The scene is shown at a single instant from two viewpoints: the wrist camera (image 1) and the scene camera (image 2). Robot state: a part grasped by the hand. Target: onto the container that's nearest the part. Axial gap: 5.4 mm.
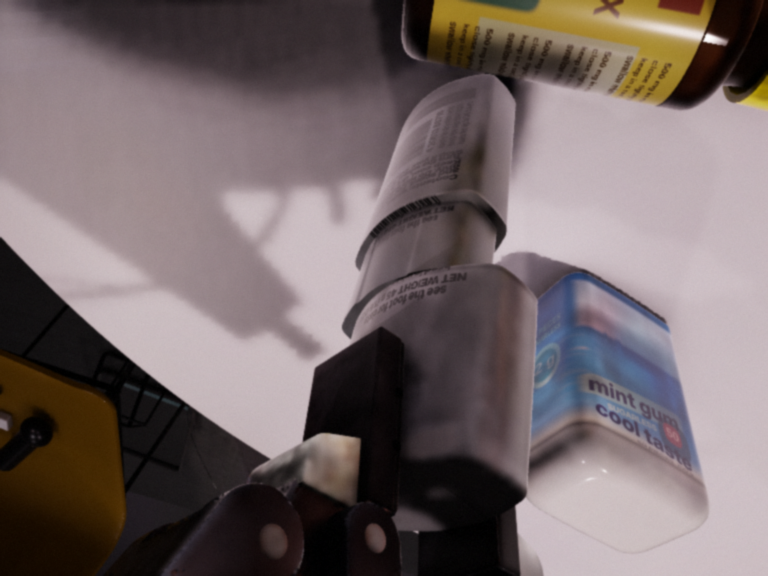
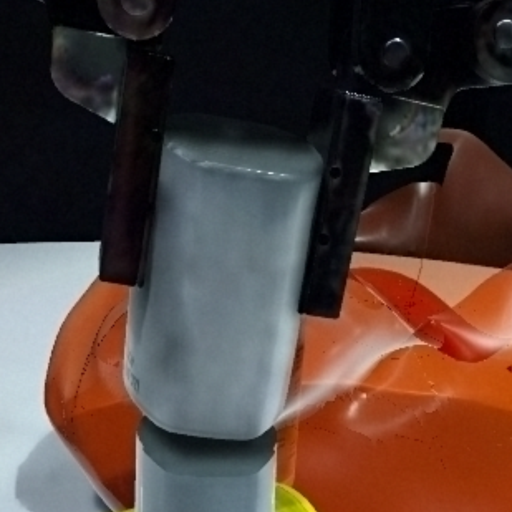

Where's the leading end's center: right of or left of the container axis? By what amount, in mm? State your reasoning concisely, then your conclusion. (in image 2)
Leading end at [205, 383], container at [208, 431]
Gap along the axis ≈ 5.4 mm
Pushed straight on, it lands at [204, 410]
Its miss has a component of 4.8 px left
Scale that way ≈ 5.39 px/mm
Offset = 4.8 / 5.39 = 0.9 mm
Answer: left, 0.9 mm

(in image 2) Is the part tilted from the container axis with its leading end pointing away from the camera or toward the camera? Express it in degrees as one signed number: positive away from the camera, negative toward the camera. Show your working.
Leading end at [205, 383]
30 mm back along its center line: [226, 229]
If it were straight, that would be at [211, 224]
The difference has a component of 2.3 px toward the camera
At about 1.1 px/mm, that's 2.3 / 1.1 = 2.1 mm
Its back end leans asin(2.1 / 30) = 4° that way, so its leading end points away from the camera
Answer: 4

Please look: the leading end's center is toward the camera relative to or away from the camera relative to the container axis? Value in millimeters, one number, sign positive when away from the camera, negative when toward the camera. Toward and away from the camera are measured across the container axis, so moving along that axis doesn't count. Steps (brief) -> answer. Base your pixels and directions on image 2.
Image 2: leading end at [205, 383], container at [208, 431]
Image 1: leading end at [441, 315], container at [411, 317]
Let g be the gap along the axis, d the offset away from image 2's camera, and s the offset to the right in image 2
s ≈ -0.9 mm
In image 2 it looks 8.9 mm out along the axis: 0.93 g + 0.37 d = 8.9
In image 1 it looks -1.9 mm out along the axis: 0.73 g - 0.5 d + 0.47 s = -1.9
Solving: g = 5.3 mm, d = 10.7 mm
Answer: 10.7
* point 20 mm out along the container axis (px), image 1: [398, 378]
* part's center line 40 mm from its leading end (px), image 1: [416, 472]
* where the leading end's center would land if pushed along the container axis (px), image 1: [443, 300]
